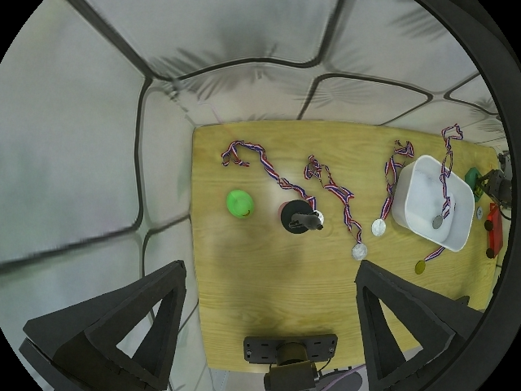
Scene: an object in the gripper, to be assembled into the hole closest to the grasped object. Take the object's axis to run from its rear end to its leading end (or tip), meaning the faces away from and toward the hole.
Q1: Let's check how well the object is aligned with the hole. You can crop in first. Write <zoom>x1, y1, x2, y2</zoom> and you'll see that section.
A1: <zoom>420, 120, 520, 220</zoom>
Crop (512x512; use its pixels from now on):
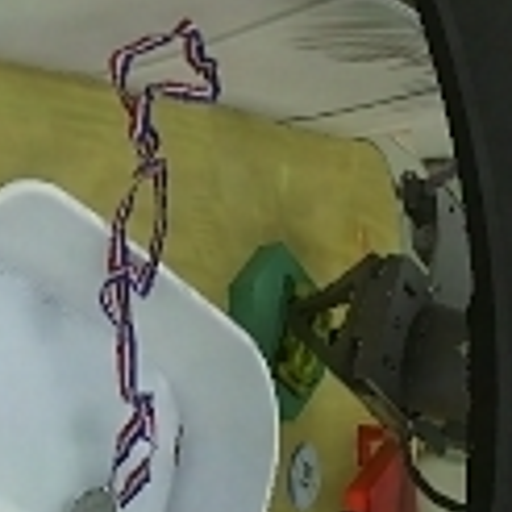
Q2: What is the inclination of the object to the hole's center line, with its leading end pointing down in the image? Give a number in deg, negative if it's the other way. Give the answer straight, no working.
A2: -5
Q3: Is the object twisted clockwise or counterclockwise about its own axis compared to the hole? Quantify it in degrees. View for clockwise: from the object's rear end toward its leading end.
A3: 6 deg counterclockwise
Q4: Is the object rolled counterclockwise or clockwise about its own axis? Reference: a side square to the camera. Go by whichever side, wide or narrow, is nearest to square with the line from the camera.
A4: Clockwise
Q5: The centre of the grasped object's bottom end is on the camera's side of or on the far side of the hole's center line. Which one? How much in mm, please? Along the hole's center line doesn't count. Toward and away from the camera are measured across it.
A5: Can't tell exactly from this view: somewhere between 7.0 mm to the camera's side and 16.0 mm to the far side. A closer look or another angle would help.
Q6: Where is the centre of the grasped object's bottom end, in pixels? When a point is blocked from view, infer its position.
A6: (295, 340)
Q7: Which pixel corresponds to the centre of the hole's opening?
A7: (291, 331)
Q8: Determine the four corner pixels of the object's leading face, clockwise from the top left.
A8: (291, 280), (319, 307), (298, 400), (269, 375)
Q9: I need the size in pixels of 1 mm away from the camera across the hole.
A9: 0.8
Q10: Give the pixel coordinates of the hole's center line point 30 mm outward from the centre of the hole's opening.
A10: (329, 326)
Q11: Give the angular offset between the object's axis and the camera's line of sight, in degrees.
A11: 52
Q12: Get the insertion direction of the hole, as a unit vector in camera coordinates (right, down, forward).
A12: [0.05, 0.04, 1.00]
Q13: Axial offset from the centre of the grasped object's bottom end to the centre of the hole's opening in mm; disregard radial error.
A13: Unclear at this size: probably 0 to 23 mm. A closer look would settle it.
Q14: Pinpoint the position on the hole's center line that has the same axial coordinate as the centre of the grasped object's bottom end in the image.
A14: (296, 330)
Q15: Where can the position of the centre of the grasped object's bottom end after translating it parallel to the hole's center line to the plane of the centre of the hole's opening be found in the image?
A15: (290, 341)
